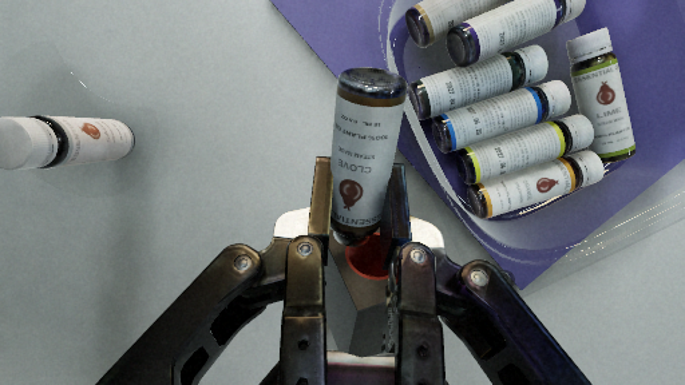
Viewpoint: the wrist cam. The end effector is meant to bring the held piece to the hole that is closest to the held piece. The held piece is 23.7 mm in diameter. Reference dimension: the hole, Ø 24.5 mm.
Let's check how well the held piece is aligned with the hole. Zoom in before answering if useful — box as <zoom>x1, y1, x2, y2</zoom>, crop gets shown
<zoom>200, 60, 480, 340</zoom>
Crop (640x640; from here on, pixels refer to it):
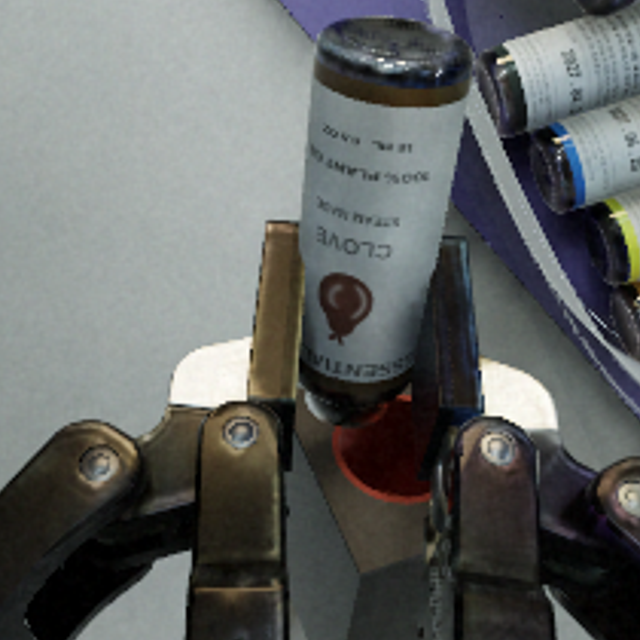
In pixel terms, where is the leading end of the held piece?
(346, 399)
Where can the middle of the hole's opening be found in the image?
(398, 445)
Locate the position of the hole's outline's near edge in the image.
(390, 495)
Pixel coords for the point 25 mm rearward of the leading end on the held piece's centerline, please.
(361, 292)
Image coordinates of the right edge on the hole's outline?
(457, 458)
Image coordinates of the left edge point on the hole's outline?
(340, 432)
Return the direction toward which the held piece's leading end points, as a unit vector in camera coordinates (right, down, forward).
[-0.09, 0.82, 0.57]
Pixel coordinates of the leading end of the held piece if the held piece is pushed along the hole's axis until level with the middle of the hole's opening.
(339, 441)
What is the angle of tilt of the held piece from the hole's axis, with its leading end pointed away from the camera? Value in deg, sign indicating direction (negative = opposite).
-9.2
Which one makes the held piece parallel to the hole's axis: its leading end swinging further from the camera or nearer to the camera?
further
